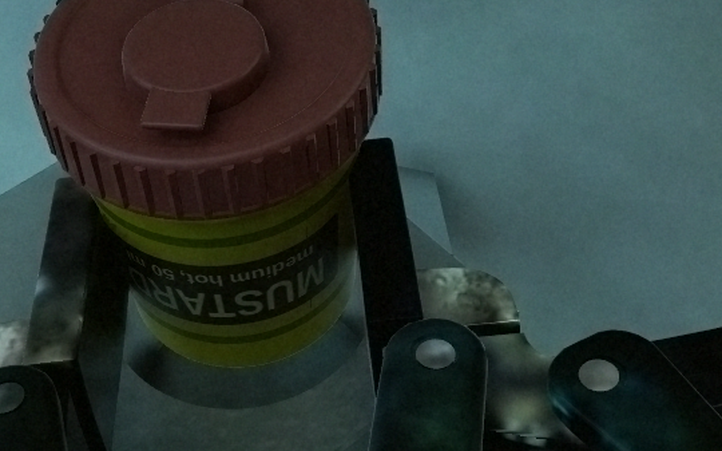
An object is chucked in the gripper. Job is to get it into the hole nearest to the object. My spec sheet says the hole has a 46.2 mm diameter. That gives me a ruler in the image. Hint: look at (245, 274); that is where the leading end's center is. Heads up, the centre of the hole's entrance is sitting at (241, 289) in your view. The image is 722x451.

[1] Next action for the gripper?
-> It's lined up and straight, so slide it straight in.

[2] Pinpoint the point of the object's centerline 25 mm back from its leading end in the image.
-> (228, 178)

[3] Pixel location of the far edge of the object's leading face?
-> (231, 192)

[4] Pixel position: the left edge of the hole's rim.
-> (106, 311)

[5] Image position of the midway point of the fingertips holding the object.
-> (232, 203)

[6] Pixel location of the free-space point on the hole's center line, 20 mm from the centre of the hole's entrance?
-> (229, 214)

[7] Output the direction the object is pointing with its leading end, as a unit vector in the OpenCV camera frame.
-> [0.07, 0.69, 0.72]

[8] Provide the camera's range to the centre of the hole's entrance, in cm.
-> 20.7 cm

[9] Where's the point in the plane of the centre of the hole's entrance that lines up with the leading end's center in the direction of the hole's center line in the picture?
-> (246, 284)

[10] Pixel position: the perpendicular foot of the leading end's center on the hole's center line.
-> (239, 279)
